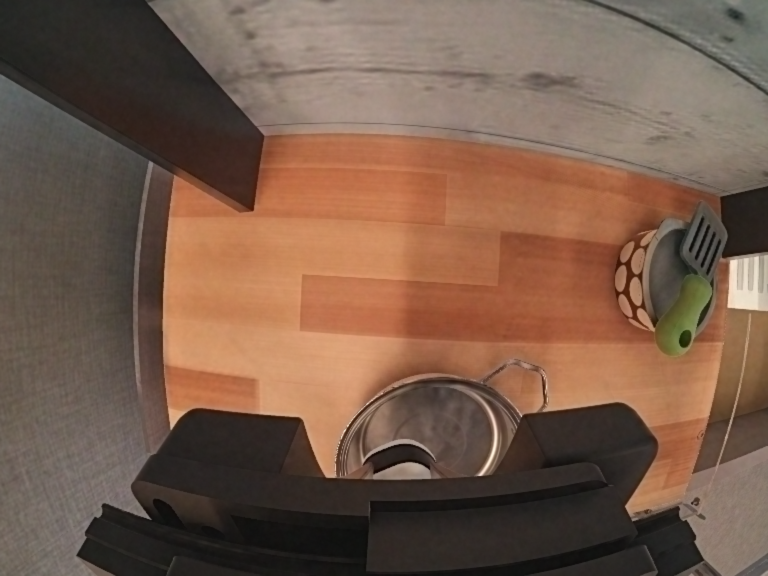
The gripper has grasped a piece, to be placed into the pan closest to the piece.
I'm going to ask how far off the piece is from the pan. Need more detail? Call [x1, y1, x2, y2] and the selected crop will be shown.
[180, 126, 630, 576]
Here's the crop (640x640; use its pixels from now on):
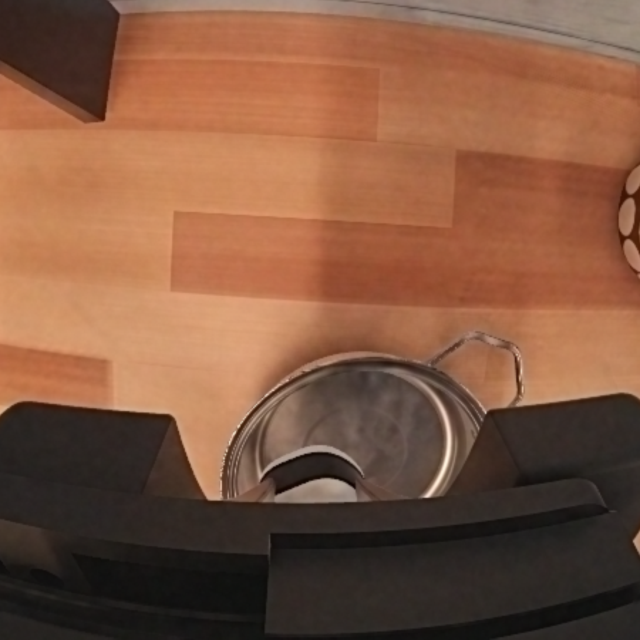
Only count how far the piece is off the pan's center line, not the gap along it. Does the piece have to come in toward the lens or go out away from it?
out
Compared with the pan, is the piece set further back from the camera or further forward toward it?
Further forward
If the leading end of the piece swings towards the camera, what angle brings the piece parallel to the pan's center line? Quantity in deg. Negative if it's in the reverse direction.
+3
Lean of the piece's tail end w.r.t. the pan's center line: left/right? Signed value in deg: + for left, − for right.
-1
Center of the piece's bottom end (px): (311, 489)
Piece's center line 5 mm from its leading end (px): (312, 495)
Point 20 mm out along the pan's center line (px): (371, 523)
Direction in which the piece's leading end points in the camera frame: [0.01, 0.02, 1.00]
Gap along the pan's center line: 2 mm
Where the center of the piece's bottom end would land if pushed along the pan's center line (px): (311, 486)
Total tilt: 4 degrees
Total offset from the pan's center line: 18 mm
